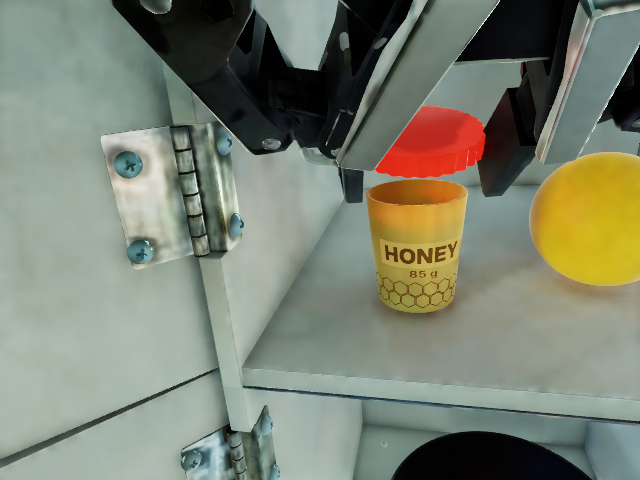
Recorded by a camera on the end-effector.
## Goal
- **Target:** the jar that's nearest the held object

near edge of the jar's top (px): (415, 206)
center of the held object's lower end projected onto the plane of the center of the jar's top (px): (415, 206)
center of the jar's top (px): (415, 191)
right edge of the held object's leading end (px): (484, 147)
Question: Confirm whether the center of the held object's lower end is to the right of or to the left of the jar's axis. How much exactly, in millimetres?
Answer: 0.1 mm right
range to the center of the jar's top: 20.7 cm
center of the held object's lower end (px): (415, 147)
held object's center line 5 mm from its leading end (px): (416, 135)
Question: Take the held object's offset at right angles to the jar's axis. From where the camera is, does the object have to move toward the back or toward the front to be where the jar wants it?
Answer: back
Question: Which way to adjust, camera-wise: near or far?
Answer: Far.
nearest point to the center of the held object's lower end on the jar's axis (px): (415, 138)
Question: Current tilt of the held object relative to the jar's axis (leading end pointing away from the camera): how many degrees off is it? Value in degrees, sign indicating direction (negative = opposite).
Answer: 15
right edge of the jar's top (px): (468, 189)
